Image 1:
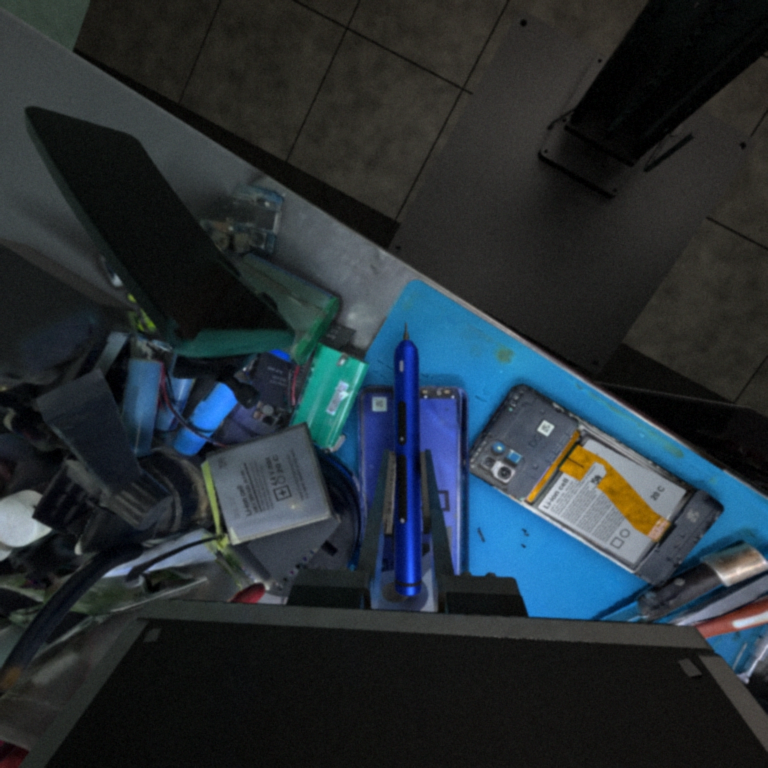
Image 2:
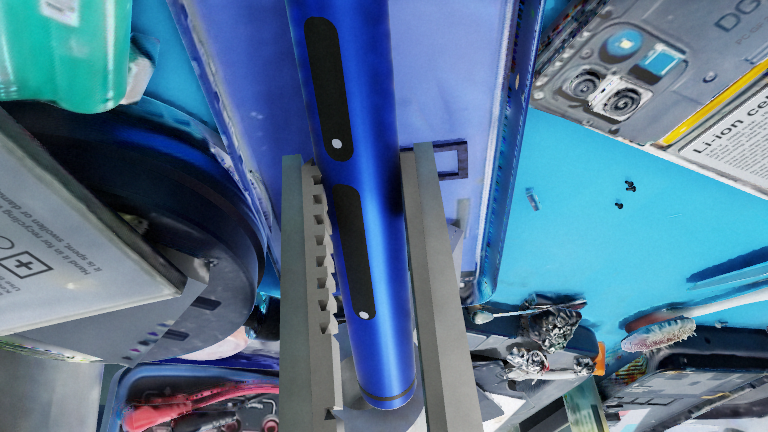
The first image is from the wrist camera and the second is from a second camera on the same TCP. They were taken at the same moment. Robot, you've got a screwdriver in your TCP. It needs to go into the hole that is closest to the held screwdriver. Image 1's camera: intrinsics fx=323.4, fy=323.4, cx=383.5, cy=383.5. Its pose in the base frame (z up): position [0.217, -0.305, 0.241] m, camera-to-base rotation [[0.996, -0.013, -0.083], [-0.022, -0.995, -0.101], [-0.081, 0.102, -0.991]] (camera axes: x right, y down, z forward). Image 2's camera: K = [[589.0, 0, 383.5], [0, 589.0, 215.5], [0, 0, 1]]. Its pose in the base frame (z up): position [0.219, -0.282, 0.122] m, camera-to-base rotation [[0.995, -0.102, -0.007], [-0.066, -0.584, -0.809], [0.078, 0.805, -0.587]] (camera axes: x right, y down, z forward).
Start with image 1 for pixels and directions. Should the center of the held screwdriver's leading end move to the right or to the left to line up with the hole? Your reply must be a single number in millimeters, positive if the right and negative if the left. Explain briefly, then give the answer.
Leading end at [408, 590], hole at [395, 591]
Gap along the axis ≈ 4.2 mm
Pushed straight in, it lands at [408, 597]
Its miss has a component of 12.7 px to the right
Scale that way ≈ 1.67 px/mm
Offset = 12.7 / 1.67 = 7.6 mm
Answer: -7.6
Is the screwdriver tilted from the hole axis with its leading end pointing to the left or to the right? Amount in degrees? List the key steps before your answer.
Leading end at [408, 590]
50 mm back along its center line: [407, 503]
If it were straight, that would be at [407, 510]
The difference has a component of 1.0 px to the right
At about 1.69 px/mm, that's 1.0 / 1.69 = 0.6 mm
Its back end leans asin(0.6 / 50) = 1° that way, so its leading end points to the left
Answer: 1° left
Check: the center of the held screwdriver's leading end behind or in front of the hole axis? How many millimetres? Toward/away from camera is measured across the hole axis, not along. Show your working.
Image 1: leading end at [408, 590], hole at [395, 591]
Image 2: leading end at [388, 386], hole at [361, 381]
Let g be the gap along the axis, d the offset away from image 1's camera, and s the offset to the right in image 1
s ≈ 7.6 mm
In image 1 it looks 0.5 mm out along the axis: 0.78 g + 0.62 d - 0.01 s = 0.5
In image 2 it looks -3.6 mm out along the axis: 0.36 g + 0.92 d - 0.15 s = -3.6
Solving: g = 4.2 mm, d = -4.3 mm
Answer: 4.3 mm in front
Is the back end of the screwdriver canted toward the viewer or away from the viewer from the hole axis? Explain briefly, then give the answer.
If it were straight, the screwdriver would be seen about 52° from end-on
It's seen about 64° from end-on
Its back end leans 64 - 52 = 12° away from the viewer, so its leading end points toward the viewer
Answer: away
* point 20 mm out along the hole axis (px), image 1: [394, 560]
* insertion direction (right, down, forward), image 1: [0.02, 0.99, 0.10]
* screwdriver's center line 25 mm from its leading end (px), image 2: [380, 332]
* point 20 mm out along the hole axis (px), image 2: [354, 354]
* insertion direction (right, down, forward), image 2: [0.07, 0.58, 0.81]
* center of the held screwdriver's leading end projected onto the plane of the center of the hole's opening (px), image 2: [388, 391]
